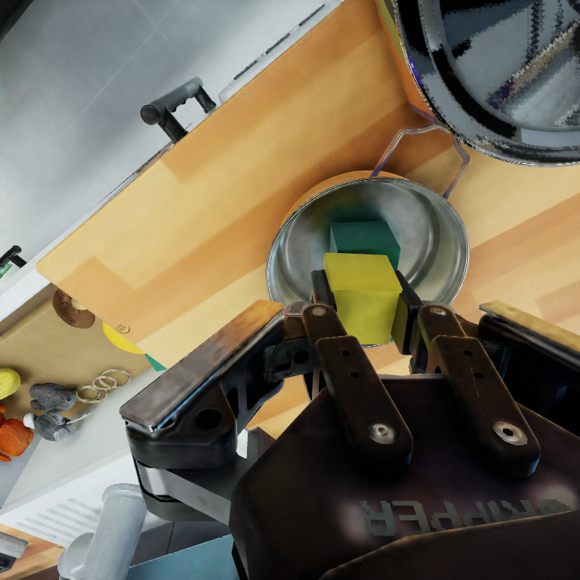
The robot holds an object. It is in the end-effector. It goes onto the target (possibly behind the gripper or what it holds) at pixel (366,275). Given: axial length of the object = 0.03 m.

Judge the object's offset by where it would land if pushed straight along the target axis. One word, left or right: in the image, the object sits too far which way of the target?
left
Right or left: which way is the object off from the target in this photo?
It's off to the left.
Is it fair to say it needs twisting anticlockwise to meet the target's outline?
Yes
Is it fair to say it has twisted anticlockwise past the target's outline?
No
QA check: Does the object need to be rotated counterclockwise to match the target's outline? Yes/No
Yes
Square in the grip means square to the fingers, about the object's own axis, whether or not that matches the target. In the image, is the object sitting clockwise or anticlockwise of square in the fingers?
clockwise
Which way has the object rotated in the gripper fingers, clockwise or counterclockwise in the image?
Clockwise
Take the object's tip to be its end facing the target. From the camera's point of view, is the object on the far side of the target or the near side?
The near side
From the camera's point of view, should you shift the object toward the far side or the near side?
The far side
